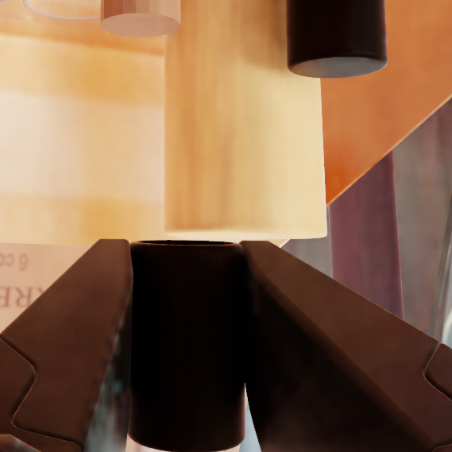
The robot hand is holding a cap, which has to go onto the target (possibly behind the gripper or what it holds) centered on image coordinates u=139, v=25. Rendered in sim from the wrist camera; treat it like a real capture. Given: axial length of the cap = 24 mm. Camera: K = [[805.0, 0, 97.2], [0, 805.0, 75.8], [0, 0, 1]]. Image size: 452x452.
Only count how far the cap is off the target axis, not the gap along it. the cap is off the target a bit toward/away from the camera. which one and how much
away, 1.8 mm
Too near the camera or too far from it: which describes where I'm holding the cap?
Too far from it.
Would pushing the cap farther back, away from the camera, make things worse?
Yes
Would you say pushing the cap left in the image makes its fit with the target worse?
No
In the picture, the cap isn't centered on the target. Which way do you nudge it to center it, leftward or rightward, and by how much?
Leftward, 6.1 mm
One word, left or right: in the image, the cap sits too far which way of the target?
right
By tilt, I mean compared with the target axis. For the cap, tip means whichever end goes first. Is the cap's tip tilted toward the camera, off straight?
Yes.
